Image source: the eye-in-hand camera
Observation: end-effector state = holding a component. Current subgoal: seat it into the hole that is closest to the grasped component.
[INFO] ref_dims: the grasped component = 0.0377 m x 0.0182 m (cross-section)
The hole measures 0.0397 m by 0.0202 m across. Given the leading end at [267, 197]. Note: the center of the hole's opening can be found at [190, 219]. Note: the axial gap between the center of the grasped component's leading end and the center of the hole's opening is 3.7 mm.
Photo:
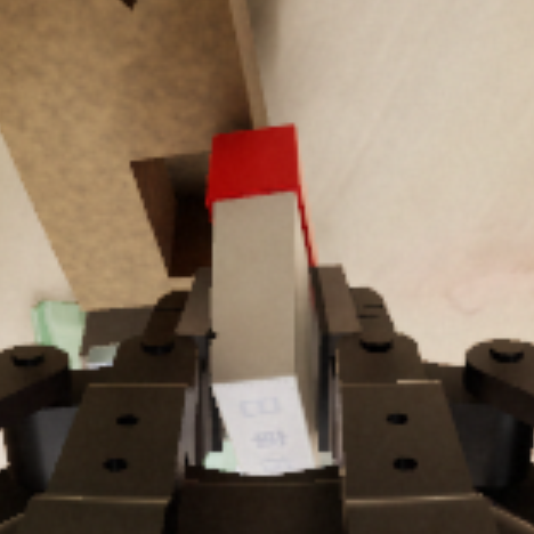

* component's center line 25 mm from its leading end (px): [268, 274]
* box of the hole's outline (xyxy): [128, 150, 246, 278]
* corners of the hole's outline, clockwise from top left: [128, 161], [216, 150], [246, 271], [169, 278]
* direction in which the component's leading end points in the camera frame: [0.01, -0.50, 0.86]
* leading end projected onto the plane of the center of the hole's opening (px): [267, 187]
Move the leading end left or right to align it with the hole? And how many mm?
18 mm left
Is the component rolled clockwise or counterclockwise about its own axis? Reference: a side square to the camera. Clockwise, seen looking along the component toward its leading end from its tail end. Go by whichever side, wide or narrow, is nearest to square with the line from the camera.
counterclockwise
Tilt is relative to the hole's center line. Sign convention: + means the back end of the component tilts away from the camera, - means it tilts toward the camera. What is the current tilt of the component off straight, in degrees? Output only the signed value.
-4
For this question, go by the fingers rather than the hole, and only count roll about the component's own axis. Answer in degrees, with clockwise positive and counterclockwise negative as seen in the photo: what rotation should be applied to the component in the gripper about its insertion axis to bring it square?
+8°
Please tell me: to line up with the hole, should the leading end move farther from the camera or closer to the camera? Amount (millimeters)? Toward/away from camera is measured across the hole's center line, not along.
11 mm farther
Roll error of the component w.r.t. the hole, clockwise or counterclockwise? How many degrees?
1° counterclockwise
